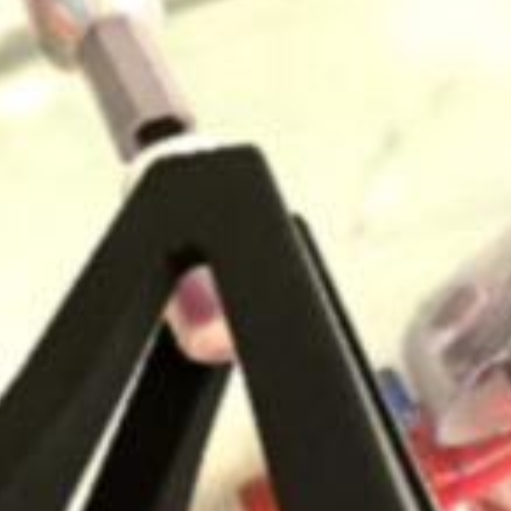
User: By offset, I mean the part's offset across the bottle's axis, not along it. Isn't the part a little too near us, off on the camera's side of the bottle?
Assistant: Yes
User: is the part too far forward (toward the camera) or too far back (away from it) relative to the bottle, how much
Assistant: too far forward, 3.1 mm
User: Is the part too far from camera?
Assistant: No
